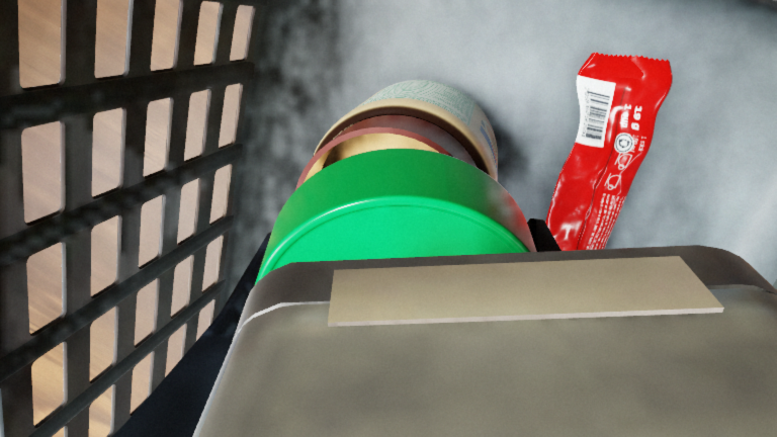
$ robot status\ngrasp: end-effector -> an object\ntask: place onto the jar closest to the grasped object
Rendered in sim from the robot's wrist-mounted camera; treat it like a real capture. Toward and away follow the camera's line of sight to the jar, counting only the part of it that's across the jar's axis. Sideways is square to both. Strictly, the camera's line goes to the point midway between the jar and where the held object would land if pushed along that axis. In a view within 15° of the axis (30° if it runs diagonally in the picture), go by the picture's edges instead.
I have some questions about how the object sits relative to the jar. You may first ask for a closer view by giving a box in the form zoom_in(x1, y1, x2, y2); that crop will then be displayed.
zoom_in(180, 0, 610, 430)
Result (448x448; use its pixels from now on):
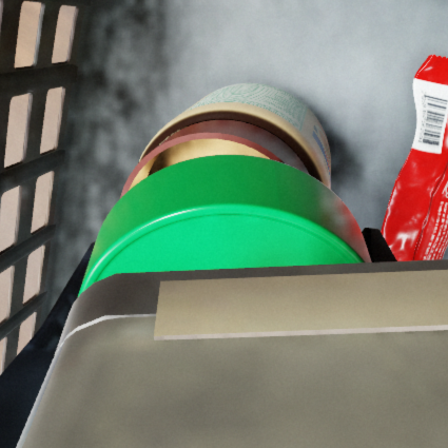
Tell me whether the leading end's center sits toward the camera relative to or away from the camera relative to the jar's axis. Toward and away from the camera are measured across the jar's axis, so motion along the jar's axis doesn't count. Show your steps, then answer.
Leading end at (229, 279), jar at (213, 232)
Gap along the axis ≈ 28.8 mm
Pushed straight on, it lands at (246, 234)
Its miss has a component of 12.1 px toward the camera
Scale that way ≈ 3.14 px/mm
Offset = 12.1 / 3.14 = 3.9 mm
=> toward
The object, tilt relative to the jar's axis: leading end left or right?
left
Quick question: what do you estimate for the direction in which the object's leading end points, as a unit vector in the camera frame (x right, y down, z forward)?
[0.02, -0.53, 0.85]
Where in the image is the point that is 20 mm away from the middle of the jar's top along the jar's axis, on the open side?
(198, 261)
